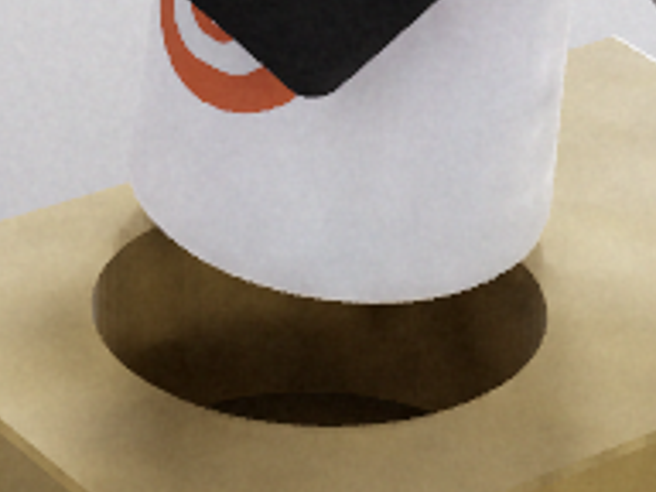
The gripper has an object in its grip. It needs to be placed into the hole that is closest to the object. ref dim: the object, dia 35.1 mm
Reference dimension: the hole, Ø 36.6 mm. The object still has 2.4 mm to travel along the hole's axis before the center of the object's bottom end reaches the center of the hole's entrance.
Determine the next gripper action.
Tilt the object's top 5° left, pivoting on its lower end. Move the object 1.0 mm left and 12.4 mm towards the camera. Then slide it straight in.
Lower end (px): (337, 204)
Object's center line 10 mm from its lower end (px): (351, 99)
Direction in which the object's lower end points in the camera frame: [-0.19, 0.83, 0.52]
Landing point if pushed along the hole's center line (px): (336, 229)
